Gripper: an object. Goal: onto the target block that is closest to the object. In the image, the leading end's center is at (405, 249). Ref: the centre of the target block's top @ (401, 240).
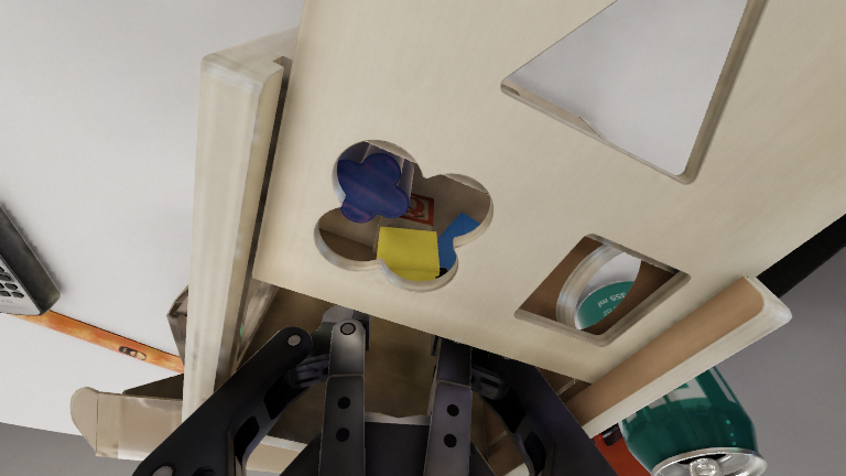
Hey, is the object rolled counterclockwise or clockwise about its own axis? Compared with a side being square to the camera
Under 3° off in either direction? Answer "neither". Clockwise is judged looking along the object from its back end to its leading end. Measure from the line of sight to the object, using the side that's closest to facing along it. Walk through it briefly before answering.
Across its leading end, its midline runs from (378, 247) to (432, 252)
Square to the camera, that would run from (378, 249) to (432, 250)
So it's rolled about 5° clockwise
Answer: Clockwise
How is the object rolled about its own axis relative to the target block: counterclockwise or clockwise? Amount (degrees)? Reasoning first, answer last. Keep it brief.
Across its leading end, its midline runs from (378, 247) to (432, 252)
Matched to the target block, that would run from (378, 244) to (431, 254)
So it's rolled about 7° counterclockwise
Answer: 7° counterclockwise
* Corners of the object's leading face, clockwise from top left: (380, 225), (436, 231), (428, 271), (376, 266)
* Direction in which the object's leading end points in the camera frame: [-0.02, -0.64, 0.77]
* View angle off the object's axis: 42°
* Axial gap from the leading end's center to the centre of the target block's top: 8.4 mm
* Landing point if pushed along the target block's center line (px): (406, 240)
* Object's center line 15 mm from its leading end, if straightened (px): (403, 267)
